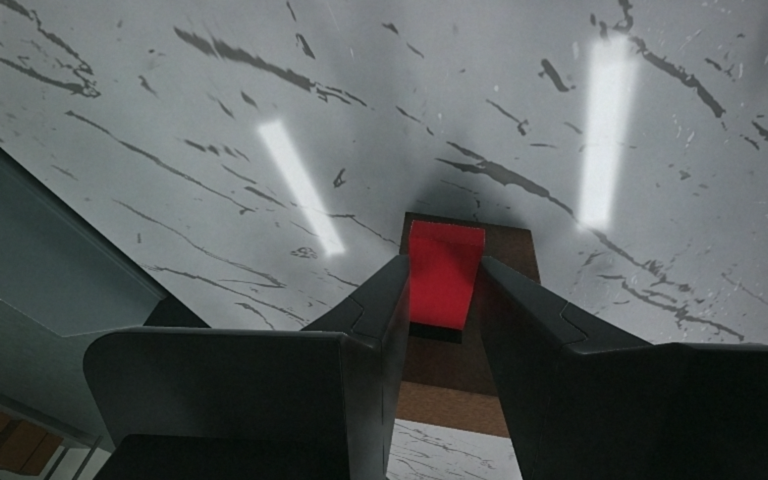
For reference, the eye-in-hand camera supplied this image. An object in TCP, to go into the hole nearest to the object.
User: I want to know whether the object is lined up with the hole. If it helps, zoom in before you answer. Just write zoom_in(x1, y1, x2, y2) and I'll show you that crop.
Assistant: zoom_in(340, 210, 540, 410)
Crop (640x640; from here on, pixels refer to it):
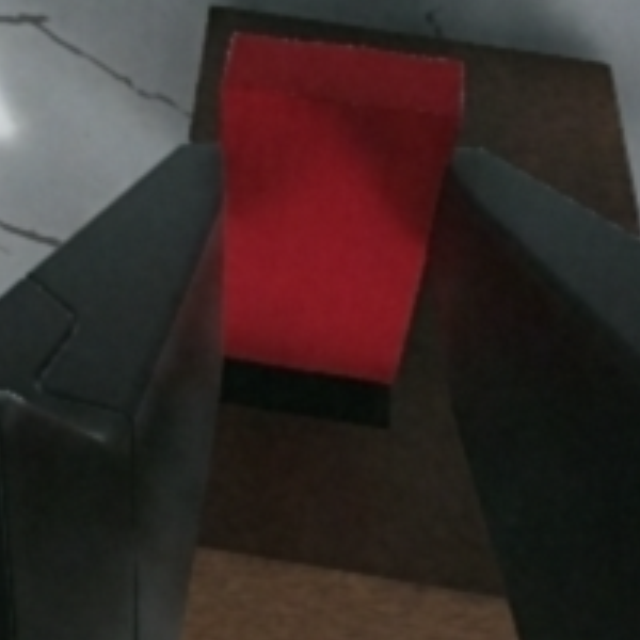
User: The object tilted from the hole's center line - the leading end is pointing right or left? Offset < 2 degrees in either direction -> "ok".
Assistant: Right
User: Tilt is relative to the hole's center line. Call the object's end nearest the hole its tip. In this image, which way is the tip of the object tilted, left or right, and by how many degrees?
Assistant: Right, 4 degrees
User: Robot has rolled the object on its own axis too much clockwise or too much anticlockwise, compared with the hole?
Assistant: clockwise
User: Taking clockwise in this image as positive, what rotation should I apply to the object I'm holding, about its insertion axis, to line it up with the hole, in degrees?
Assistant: -3°
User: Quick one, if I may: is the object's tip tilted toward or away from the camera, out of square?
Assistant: Away
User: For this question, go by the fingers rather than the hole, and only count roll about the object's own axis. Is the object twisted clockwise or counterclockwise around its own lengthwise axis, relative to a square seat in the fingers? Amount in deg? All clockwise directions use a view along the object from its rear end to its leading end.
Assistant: Clockwise, 9 degrees
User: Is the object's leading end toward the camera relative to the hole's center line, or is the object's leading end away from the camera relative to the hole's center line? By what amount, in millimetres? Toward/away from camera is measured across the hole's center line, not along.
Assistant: Away, 1 mm
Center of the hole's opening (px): [295, 381]
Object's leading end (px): [305, 344]
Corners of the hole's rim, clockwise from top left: [205, 335], [389, 365], [390, 430], [197, 398]
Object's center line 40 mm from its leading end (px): [339, 101]
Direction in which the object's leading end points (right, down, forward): [0.03, 0.67, 0.74]
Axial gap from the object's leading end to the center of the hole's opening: 7 mm
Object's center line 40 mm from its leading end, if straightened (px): [381, 85]
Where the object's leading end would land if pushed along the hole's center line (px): [295, 377]
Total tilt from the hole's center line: 6 degrees
